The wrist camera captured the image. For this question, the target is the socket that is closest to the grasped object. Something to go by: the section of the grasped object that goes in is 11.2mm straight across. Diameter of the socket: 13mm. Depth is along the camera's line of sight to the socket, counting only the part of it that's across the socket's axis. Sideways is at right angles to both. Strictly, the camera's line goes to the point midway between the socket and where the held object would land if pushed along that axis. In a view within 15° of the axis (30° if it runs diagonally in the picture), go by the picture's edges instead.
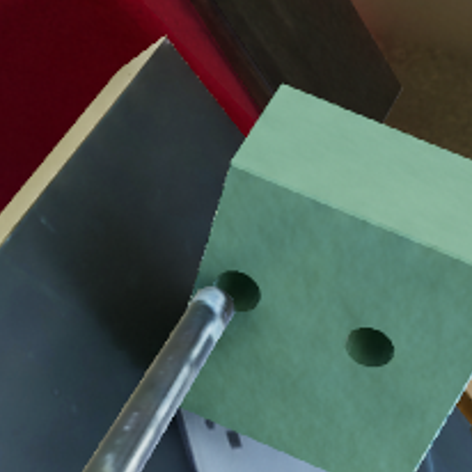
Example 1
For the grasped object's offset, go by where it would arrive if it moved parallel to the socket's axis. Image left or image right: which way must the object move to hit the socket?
Image right

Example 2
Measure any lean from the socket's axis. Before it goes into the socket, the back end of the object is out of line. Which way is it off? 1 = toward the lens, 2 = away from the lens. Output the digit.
1

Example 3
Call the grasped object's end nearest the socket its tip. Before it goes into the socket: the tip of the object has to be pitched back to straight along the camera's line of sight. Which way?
Toward the lens

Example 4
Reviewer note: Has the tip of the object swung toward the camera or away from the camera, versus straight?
The tip has swung 3° away from the camera.

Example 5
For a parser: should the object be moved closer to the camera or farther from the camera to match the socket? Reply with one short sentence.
It should be moved closer to the camera.

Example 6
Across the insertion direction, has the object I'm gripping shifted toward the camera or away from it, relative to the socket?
It has shifted away from the camera.
